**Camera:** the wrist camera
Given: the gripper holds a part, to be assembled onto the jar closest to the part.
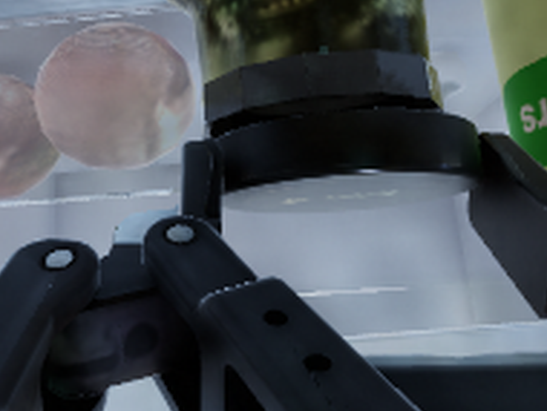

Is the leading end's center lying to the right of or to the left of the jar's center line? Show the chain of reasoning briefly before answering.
Leading end at (336, 142), jar at (319, 124)
Gap along the axis ≈ 3.6 mm
Pushed straight on, it lands at (334, 126)
Its miss has a component of 14.4 px right
Scale that way ≈ 4.57 px/mm
Offset = 14.4 / 4.57 = 3.2 mm
Answer: right

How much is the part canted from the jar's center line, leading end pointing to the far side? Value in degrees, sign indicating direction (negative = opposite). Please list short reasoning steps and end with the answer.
If it were straight, the part would be seen about 80° from end-on
It's seen about 78° from end-on
Its back end leans 80 - 78 = 2° to the near side, so its leading end points to the far side
Answer: 2
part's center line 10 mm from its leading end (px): (341, 187)
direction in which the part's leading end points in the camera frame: [-0.04, -0.94, 0.33]
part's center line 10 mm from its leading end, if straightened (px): (342, 187)
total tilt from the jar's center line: 2°
